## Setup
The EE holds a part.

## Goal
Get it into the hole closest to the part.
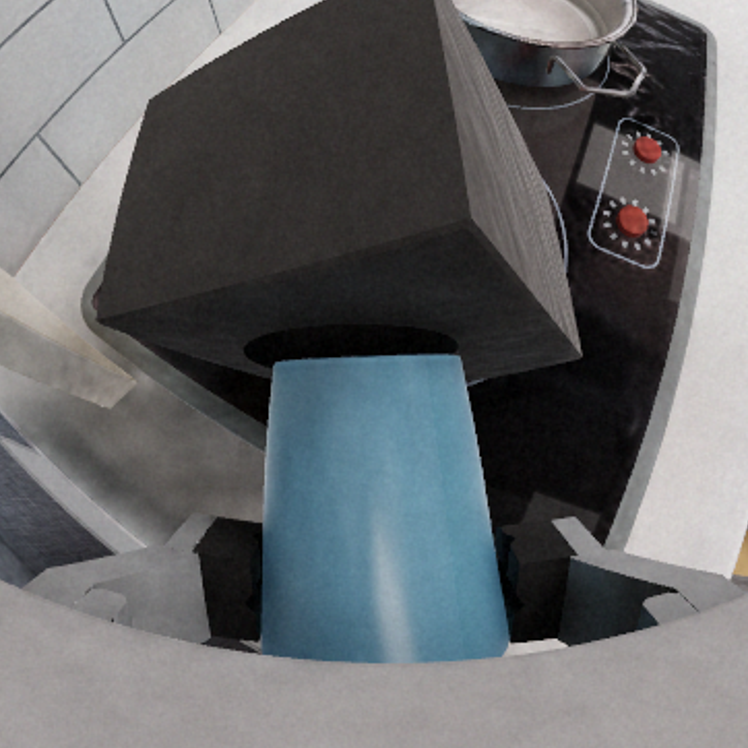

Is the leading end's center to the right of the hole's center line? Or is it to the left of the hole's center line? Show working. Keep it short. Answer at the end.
Leading end at (367, 362), hole at (351, 355)
Gap along the axis ≈ 3.4 mm
Pushed straight in, it lands at (366, 343)
Its miss has a component of 15.8 px to the right
Scale that way ≈ 5.53 px/mm
Offset = 15.8 / 5.53 = 2.9 mm
Final answer: Right

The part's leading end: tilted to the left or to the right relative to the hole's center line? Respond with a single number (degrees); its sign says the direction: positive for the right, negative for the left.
0

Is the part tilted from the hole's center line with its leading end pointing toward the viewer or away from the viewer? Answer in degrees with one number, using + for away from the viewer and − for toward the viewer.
-10

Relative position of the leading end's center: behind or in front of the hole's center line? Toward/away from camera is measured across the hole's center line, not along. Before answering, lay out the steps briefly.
Leading end at (367, 362), hole at (351, 355)
Gap along the axis ≈ 3.4 mm
Pushed straight in, it lands at (366, 343)
Its miss has a component of 12.2 px toward the viewer
Scale that way ≈ 1.37 px/mm
Offset = 12.2 / 1.37 = 8.9 mm
Final answer: In front

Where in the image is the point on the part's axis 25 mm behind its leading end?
(375, 504)

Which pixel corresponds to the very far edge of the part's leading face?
(366, 366)

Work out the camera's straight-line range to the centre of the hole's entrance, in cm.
9.7 cm
